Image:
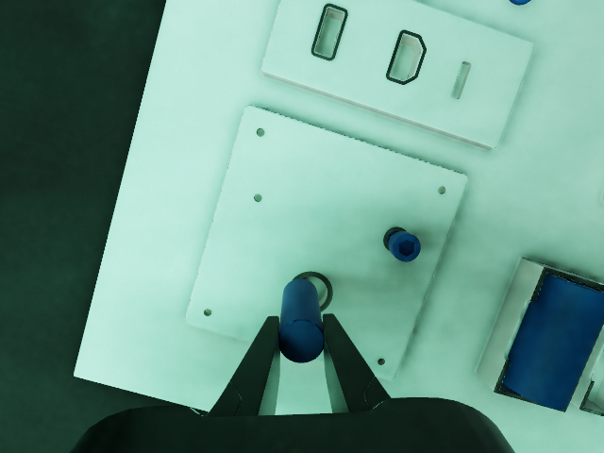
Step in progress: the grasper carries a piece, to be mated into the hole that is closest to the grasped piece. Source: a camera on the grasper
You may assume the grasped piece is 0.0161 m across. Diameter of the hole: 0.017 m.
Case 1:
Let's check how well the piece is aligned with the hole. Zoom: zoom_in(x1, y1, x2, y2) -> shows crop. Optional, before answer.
zoom_in(230, 220, 370, 360)
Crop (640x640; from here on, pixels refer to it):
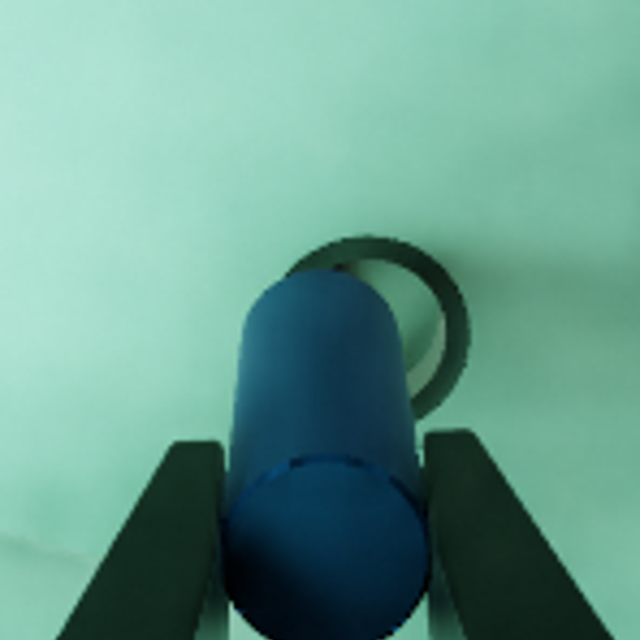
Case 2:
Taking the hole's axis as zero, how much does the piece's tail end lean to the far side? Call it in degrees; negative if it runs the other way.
0
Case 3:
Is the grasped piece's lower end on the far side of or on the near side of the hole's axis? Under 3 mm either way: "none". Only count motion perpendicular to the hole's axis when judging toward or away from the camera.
near side
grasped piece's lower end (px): (320, 345)
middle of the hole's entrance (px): (366, 336)
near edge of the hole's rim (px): (356, 259)
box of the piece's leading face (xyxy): [240, 267, 400, 421]
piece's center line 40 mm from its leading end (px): (324, 508)
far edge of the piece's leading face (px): (330, 421)
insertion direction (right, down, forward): [-0.03, -0.15, 0.99]
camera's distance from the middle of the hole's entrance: 20.5 cm
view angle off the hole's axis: 18°
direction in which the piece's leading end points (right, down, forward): [-0.01, -0.16, 0.99]
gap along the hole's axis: 11.9 mm
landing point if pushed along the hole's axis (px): (317, 309)
